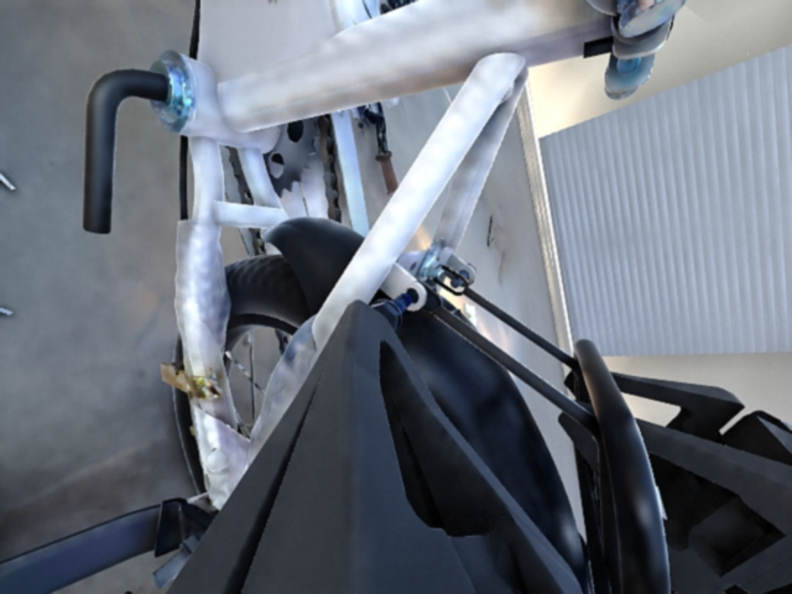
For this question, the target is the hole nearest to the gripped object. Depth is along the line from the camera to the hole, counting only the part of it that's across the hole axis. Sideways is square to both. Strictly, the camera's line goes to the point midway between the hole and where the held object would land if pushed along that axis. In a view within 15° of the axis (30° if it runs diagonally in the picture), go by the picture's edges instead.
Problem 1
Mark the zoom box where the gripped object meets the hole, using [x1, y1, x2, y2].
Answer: [340, 250, 470, 380]
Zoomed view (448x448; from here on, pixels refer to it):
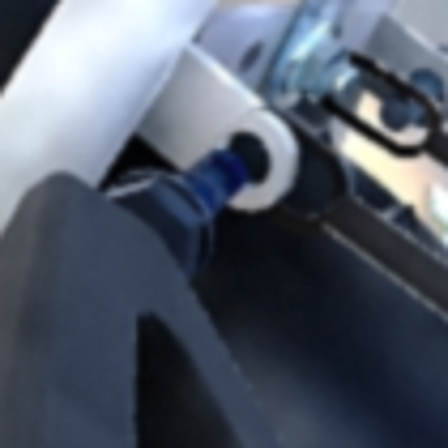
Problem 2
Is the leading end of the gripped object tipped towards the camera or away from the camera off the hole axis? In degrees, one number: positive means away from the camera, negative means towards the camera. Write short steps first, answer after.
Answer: Leading end at (222, 173)
10 mm back along its center line: (187, 202)
If it were straight, that would be at (178, 191)
The difference has a component of 3.1 px towards the camera
At about 8.0 px/mm, that's 3.1 / 8.0 = 0.4 mm
Its back end leans asin(0.4 / 10) = 2° that way, so its leading end points away from the camera
Answer: 2
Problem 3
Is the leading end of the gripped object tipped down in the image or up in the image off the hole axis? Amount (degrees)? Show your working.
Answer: Leading end at (222, 173)
10 mm back along its center line: (187, 202)
If it were straight, that would be at (178, 191)
The difference has a component of 13.0 px down in the image
At about 9.48 px/mm, that's 13.0 / 9.48 = 1.4 mm
Its back end leans asin(1.4 / 10) = 8° that way, so its leading end points up in the image
Answer: 8 degrees up
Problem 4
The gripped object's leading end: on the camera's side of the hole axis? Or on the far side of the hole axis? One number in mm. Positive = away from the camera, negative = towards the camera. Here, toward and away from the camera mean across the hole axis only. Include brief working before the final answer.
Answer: Leading end at (222, 173), hole at (243, 160)
Gap along the axis ≈ 6.3 mm
Pushed straight in, it lands at (246, 163)
Its miss has a component of 2.2 px towards the camera
Scale that way ≈ 7.4 px/mm
Offset = 2.2 / 7.4 = 0.3 mm
Answer: -0.3
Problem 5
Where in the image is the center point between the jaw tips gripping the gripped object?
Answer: (93, 209)
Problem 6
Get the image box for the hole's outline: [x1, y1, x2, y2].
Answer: [216, 130, 270, 190]
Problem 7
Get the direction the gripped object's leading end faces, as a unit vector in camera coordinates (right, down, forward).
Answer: [0.40, -0.30, 0.87]
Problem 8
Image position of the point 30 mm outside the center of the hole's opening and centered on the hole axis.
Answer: (103, 219)
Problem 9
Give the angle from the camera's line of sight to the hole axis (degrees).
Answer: 29
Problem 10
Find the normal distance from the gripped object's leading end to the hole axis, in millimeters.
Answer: 0.5
